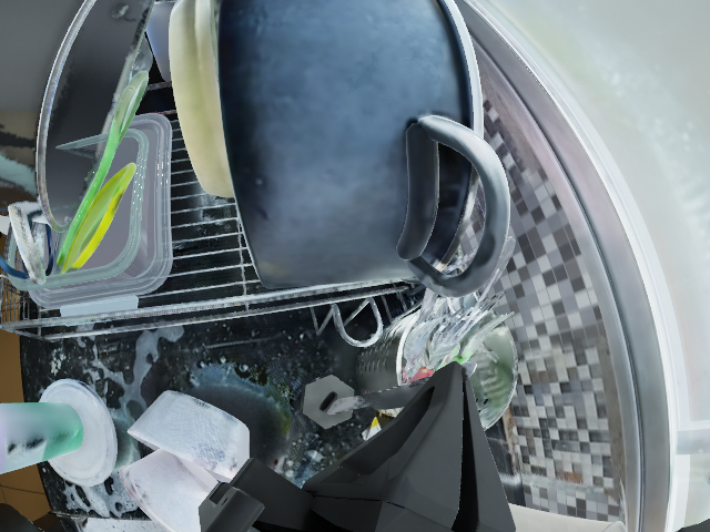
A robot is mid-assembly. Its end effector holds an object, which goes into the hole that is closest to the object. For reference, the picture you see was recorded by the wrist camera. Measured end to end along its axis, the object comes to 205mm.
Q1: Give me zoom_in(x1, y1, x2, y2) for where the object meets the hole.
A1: zoom_in(260, 350, 380, 470)
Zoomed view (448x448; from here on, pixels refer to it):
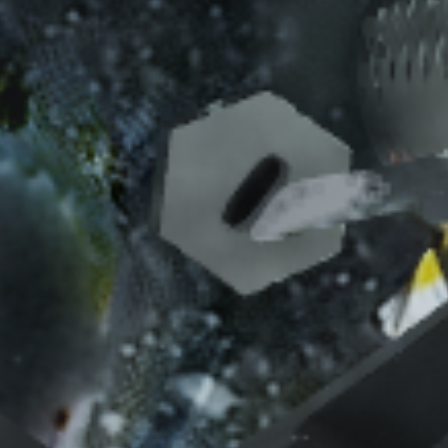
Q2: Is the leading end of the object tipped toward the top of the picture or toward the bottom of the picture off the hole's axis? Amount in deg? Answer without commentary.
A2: Down, 8.3°
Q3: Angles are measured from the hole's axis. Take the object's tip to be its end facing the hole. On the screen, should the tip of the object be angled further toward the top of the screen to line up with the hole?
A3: Yes
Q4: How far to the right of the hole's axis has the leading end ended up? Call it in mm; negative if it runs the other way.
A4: +2.2
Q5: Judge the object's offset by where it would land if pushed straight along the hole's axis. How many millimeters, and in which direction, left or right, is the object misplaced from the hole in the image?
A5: 2.2 mm, right
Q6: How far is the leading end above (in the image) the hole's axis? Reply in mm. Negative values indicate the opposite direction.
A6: -5.2
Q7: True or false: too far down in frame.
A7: True
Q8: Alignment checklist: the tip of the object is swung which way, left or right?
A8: left
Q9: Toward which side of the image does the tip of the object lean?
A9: Left
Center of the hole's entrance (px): (256, 193)
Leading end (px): (266, 213)
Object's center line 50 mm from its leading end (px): (326, 204)
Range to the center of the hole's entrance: 31.4 cm
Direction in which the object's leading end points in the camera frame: [-0.33, 0.46, 0.83]
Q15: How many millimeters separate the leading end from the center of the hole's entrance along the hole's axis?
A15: Can't tell exactly when looking along the axis: about 0 to 16 mm. A side view would settle it.
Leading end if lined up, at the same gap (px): (258, 194)
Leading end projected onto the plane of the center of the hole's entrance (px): (264, 212)
